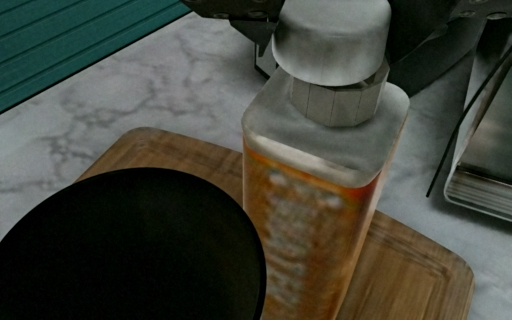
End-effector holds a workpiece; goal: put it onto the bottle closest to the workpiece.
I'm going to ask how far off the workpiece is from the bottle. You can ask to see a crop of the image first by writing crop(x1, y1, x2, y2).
crop(210, 0, 450, 240)
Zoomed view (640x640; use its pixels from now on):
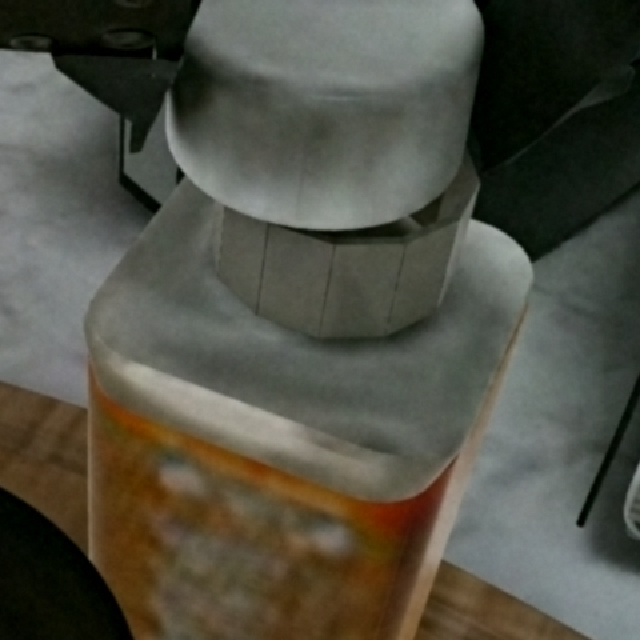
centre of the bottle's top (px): (348, 163)
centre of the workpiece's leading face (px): (312, 140)
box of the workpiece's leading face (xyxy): [166, 58, 460, 235]
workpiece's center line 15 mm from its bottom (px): (326, 47)
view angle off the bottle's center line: 55 degrees
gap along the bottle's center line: 2 mm
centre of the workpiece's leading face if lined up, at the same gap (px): (350, 152)
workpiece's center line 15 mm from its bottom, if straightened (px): (326, 47)
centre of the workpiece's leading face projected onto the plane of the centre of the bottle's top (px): (310, 150)

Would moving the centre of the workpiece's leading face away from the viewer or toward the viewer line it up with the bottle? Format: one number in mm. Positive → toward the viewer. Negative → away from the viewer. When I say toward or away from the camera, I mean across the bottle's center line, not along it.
2

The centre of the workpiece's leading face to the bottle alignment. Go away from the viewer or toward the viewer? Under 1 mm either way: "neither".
toward

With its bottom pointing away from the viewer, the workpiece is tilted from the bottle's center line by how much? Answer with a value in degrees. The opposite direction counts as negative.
0

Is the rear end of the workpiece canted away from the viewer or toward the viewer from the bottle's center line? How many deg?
0 degrees
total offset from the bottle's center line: 6 mm
